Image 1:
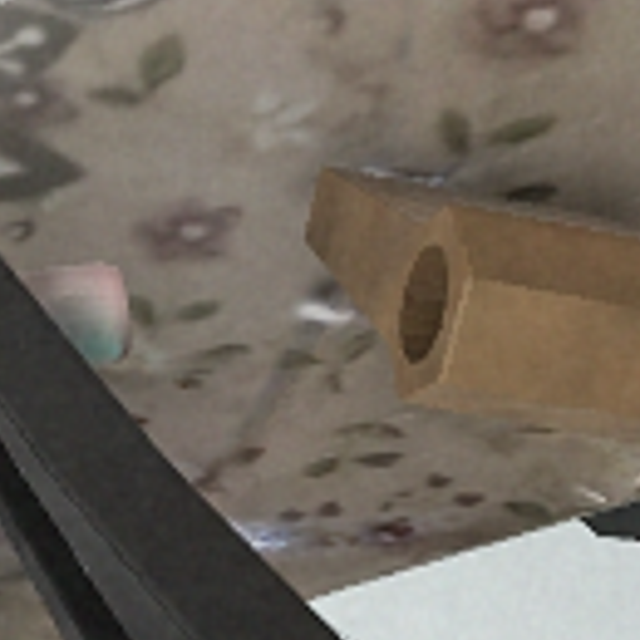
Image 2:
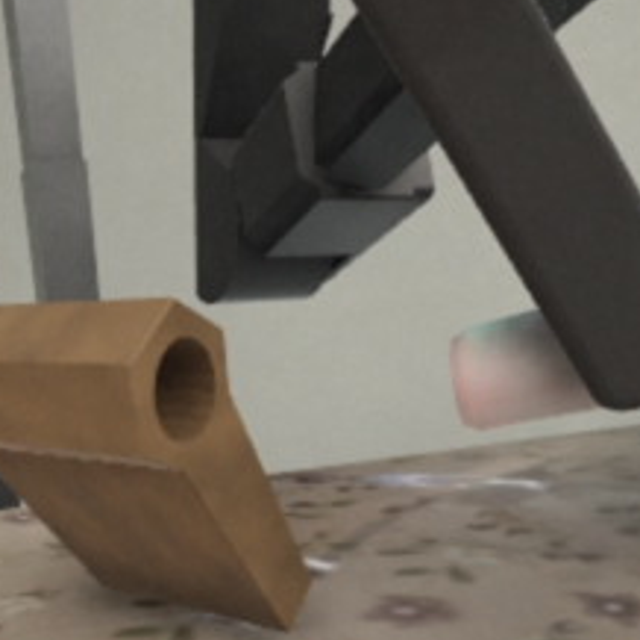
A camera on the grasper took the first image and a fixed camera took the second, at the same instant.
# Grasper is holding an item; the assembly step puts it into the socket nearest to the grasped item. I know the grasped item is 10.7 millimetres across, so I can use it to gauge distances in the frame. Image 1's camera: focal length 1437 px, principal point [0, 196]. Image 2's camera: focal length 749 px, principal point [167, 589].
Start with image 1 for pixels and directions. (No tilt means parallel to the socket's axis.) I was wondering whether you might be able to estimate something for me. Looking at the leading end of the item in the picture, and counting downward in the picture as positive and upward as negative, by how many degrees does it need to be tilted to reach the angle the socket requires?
+17°

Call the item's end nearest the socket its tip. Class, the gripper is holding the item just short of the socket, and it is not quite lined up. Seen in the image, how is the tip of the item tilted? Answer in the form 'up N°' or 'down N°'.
up 17°

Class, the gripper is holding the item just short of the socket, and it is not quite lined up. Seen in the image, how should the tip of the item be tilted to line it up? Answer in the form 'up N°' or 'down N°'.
down 17°

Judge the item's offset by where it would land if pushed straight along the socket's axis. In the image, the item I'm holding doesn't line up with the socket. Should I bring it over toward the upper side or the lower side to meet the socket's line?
upper

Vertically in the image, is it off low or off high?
Low

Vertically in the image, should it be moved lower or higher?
Higher

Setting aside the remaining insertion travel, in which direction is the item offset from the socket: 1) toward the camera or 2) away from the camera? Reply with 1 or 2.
2
